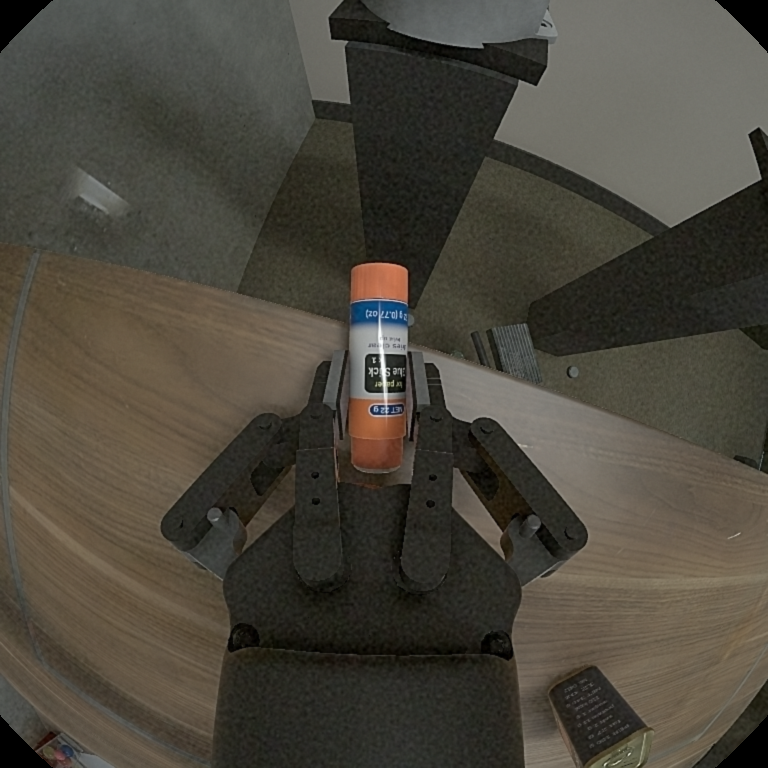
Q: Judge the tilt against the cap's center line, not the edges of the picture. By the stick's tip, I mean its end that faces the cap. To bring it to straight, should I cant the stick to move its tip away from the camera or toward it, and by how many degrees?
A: Tip toward the camera, 4°
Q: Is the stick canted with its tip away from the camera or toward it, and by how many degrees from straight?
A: Tip away from the camera, 4°
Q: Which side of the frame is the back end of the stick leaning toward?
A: Left
